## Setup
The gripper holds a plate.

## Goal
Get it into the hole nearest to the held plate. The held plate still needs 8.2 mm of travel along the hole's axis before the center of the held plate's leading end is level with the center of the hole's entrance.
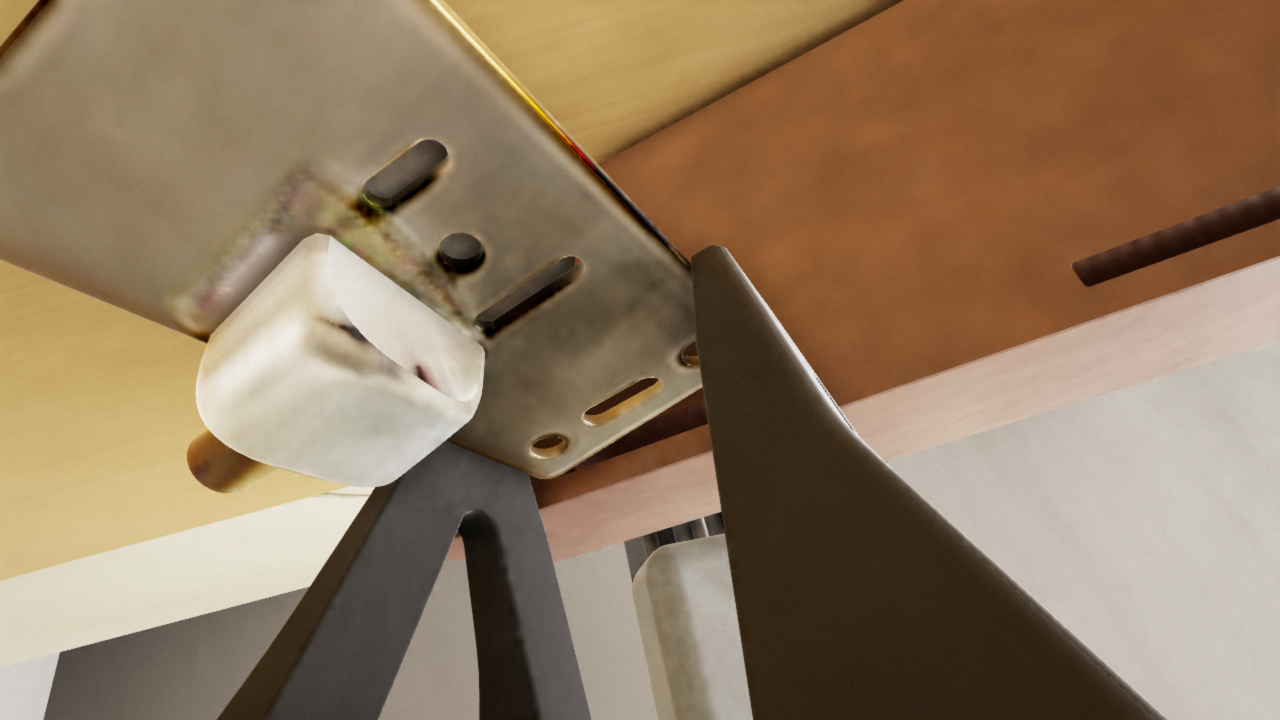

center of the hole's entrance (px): (656, 429)
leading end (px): (646, 419)
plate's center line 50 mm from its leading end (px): (308, 196)
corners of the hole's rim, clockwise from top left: (545, 459), (777, 372), (785, 395), (548, 480)
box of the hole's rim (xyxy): [545, 372, 785, 480]
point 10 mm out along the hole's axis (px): (627, 411)
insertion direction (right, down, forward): [0.43, 0.36, 0.83]
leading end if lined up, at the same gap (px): (633, 414)
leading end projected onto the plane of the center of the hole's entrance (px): (669, 434)
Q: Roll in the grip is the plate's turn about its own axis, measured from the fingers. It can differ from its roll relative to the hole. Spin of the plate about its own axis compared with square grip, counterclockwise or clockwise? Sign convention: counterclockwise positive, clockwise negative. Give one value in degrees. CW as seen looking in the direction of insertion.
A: +6
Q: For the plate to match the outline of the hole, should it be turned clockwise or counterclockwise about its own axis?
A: clockwise
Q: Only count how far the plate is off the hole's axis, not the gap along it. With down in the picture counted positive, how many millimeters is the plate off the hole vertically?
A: 1.0 mm
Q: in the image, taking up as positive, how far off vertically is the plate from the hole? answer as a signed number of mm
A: -1.0 mm
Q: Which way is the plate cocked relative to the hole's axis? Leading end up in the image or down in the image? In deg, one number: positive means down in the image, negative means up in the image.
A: +6
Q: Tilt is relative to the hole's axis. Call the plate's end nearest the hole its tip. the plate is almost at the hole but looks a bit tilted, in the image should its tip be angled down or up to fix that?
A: its tip should be angled up.
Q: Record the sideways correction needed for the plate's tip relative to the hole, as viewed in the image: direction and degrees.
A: Left, 8°
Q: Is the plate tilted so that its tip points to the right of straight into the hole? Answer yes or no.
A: yes
